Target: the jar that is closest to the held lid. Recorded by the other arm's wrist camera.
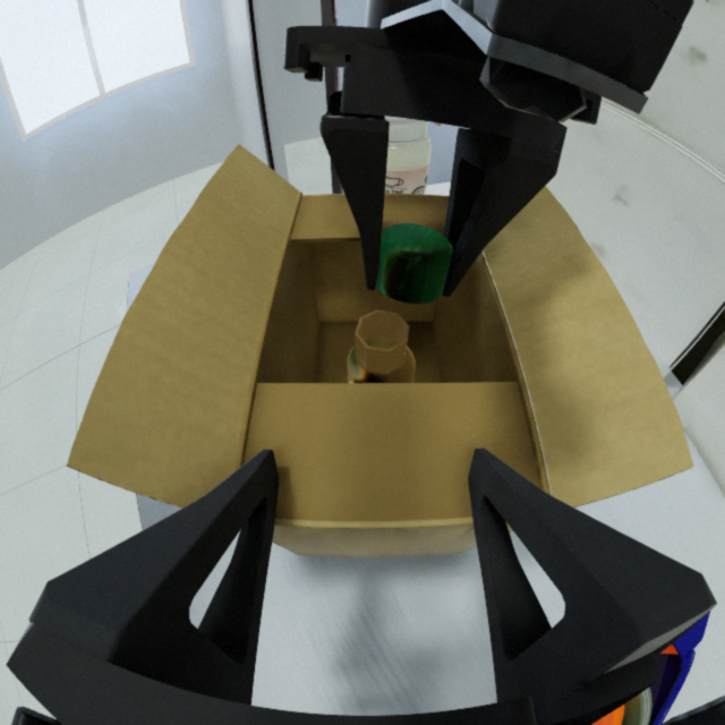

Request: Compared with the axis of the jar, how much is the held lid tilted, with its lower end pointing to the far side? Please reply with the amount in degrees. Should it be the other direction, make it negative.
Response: -6.5
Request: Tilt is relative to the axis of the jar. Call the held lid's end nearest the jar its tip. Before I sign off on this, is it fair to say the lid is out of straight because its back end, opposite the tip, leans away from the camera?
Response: Yes
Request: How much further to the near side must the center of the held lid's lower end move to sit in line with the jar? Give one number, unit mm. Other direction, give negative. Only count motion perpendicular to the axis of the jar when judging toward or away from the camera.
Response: 10.7
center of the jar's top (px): (382, 329)
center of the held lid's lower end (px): (408, 282)
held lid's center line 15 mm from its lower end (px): (414, 254)
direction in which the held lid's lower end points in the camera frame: [-0.08, 0.66, 0.75]
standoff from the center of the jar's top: 22.2 mm
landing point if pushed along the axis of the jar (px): (404, 315)
